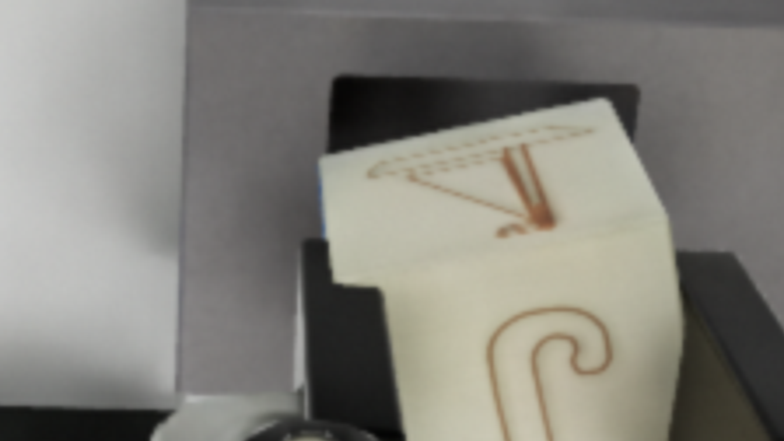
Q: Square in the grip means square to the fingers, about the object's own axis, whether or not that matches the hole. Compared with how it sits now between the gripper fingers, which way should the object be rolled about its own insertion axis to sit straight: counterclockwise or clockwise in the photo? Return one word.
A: clockwise
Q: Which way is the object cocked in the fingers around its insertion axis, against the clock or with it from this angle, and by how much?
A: Against the clock, 15°
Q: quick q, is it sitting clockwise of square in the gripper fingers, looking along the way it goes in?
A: no
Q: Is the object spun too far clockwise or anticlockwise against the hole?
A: anticlockwise
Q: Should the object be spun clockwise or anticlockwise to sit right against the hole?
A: clockwise
